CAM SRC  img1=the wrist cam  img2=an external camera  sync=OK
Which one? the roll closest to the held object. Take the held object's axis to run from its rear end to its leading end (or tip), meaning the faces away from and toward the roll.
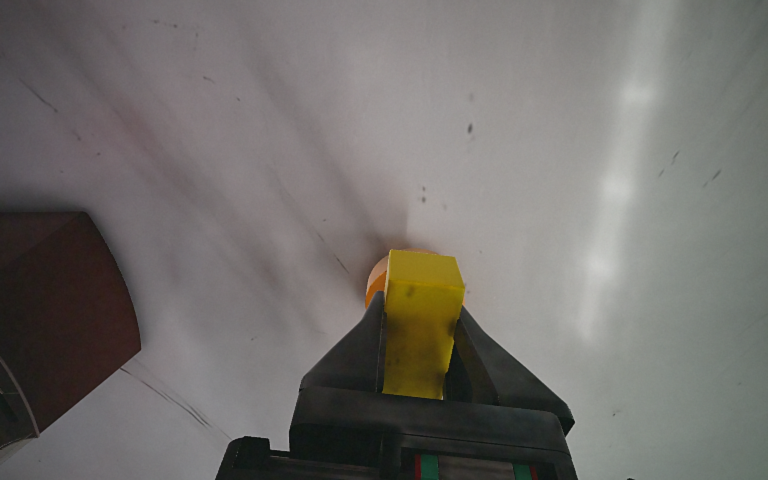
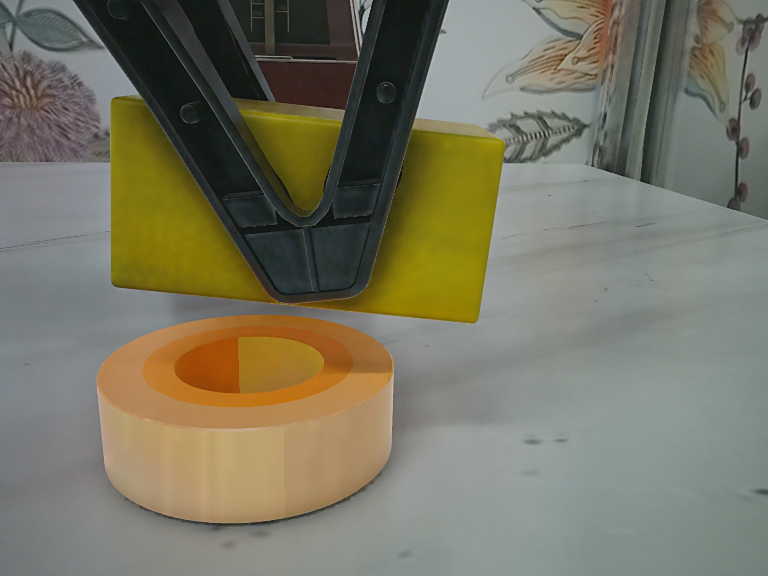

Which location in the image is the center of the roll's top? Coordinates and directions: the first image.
(414, 306)

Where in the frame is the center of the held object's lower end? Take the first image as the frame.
(413, 307)

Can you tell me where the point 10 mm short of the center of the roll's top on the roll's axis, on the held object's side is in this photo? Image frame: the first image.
(415, 318)

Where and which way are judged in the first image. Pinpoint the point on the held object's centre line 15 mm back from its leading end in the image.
(415, 325)

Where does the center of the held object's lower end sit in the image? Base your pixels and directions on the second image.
(305, 280)

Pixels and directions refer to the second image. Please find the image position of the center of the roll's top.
(250, 360)

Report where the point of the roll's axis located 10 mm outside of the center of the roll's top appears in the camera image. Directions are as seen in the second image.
(248, 307)

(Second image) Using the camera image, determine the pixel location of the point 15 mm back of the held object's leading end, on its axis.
(311, 196)

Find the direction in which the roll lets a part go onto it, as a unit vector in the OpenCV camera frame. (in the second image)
[-0.02, 0.96, 0.29]

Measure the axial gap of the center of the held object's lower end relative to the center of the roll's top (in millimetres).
14.5

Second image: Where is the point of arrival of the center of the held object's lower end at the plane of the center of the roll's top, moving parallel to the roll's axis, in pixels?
(305, 357)

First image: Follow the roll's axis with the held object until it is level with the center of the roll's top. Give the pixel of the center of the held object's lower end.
(413, 290)

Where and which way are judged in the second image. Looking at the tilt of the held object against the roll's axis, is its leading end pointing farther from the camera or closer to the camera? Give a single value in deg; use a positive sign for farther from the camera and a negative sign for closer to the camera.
1

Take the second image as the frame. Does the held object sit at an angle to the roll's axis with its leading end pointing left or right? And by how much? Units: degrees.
5° left

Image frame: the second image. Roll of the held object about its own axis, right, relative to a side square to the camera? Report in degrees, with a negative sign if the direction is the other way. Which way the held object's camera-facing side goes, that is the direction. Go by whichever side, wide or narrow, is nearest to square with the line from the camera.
-5
